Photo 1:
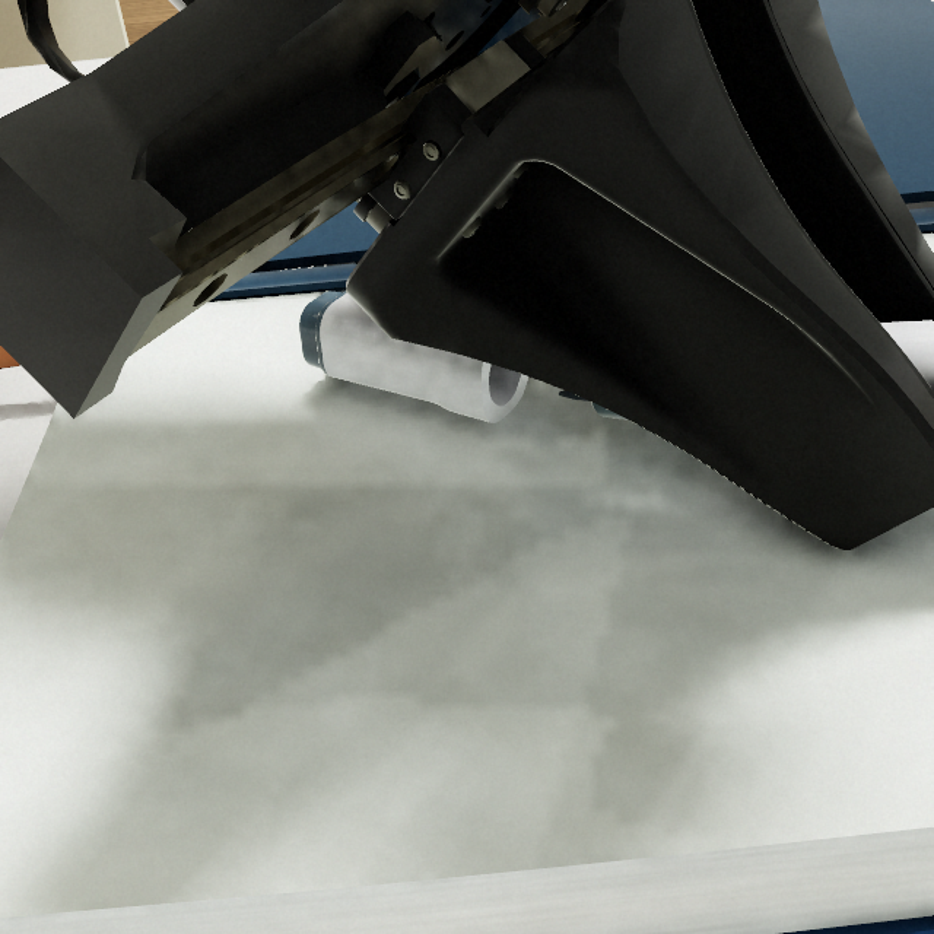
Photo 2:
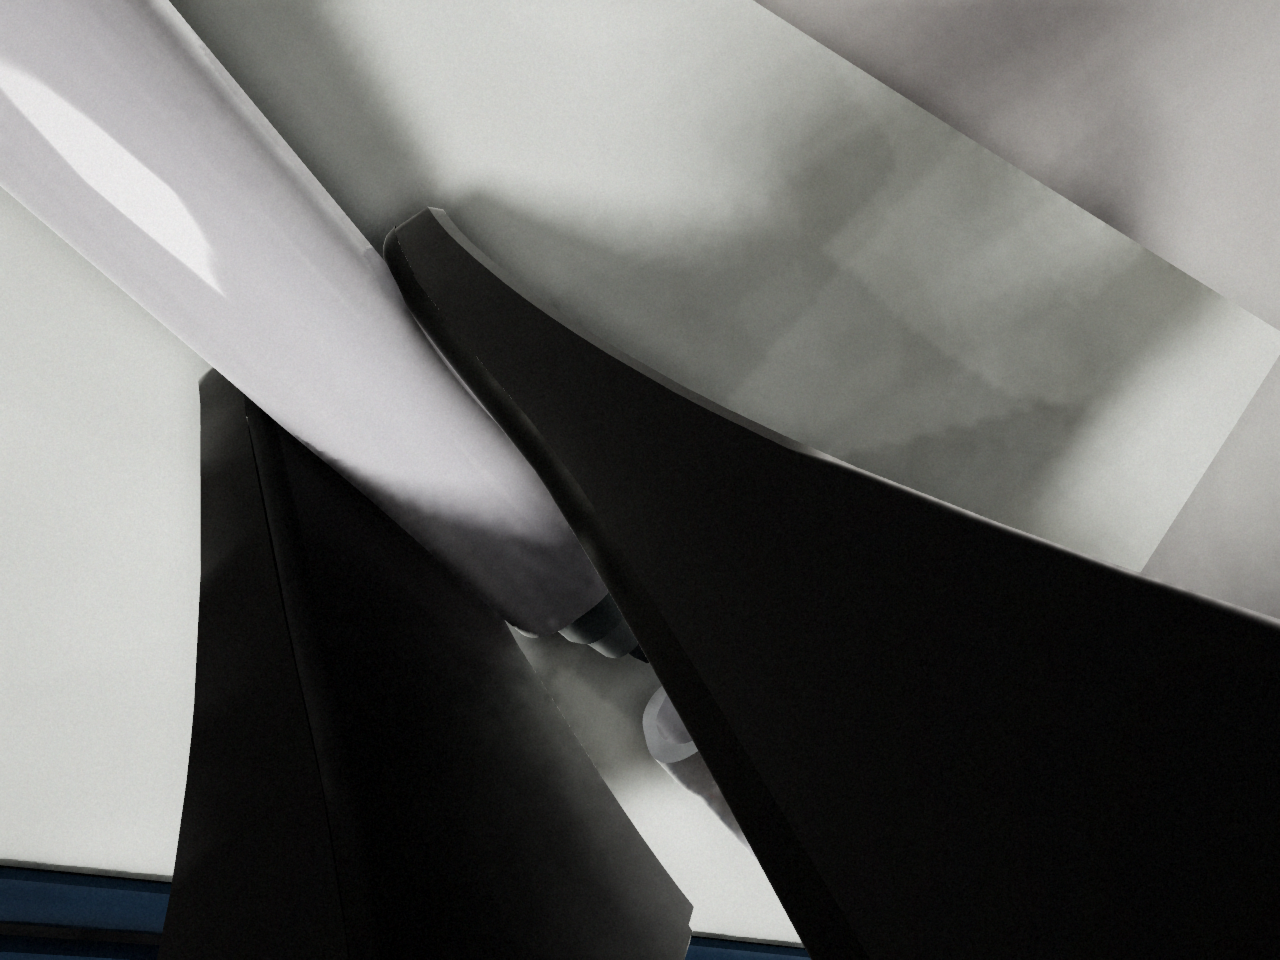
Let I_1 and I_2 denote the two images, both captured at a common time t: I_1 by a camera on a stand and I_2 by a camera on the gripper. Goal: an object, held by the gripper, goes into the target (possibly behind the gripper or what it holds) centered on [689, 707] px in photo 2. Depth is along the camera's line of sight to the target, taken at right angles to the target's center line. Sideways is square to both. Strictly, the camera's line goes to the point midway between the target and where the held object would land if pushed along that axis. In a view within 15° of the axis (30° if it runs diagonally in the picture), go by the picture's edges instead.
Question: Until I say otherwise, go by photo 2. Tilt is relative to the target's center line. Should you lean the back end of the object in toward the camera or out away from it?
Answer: away
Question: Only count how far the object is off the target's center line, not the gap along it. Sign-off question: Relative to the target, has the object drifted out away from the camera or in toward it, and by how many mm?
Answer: Out away from the camera, 2.8 mm
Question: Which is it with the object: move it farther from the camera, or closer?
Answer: Move it closer to the camera, 2.8 mm.
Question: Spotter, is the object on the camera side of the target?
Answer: No
